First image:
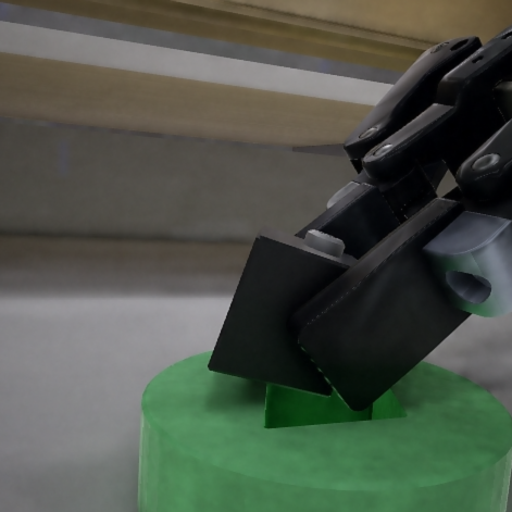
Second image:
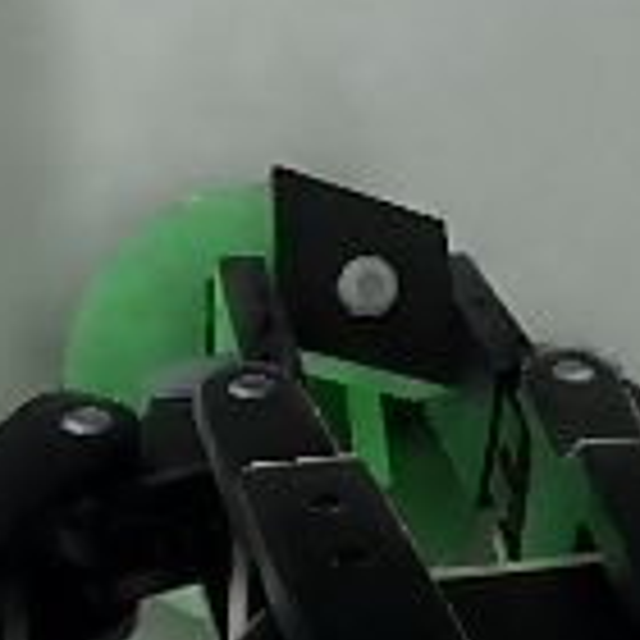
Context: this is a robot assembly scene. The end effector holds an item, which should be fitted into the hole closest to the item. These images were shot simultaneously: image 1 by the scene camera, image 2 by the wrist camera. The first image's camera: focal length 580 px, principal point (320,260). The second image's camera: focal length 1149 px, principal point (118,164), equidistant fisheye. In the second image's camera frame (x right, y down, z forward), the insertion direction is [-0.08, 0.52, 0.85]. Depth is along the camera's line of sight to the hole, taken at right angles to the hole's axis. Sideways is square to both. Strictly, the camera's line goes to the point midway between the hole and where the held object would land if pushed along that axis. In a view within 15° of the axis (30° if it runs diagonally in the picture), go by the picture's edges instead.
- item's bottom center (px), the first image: (268,362)
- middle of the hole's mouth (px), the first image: (328,392)
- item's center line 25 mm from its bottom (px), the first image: (313,246)
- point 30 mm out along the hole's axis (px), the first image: (341,244)
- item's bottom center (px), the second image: (334,302)
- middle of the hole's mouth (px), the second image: (296,380)
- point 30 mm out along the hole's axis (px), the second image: (345,300)
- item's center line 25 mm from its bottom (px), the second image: (368,275)
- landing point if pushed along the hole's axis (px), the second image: (326,315)
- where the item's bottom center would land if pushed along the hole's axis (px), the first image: (267,385)

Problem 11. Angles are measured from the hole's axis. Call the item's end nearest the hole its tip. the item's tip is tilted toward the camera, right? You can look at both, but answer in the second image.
no

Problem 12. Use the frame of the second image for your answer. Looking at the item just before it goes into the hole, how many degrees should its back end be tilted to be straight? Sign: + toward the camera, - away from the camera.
-16.0°

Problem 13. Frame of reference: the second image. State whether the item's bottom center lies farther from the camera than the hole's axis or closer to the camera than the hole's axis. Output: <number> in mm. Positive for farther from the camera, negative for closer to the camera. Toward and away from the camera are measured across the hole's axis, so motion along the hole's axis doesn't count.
12.5

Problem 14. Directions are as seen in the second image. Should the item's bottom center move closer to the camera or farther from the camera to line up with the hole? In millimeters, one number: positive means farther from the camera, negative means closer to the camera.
-12.5

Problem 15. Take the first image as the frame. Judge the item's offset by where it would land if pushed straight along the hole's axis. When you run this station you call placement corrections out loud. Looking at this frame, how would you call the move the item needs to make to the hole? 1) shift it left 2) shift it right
2

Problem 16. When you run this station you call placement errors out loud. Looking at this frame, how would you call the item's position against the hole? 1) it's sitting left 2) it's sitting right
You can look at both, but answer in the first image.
1
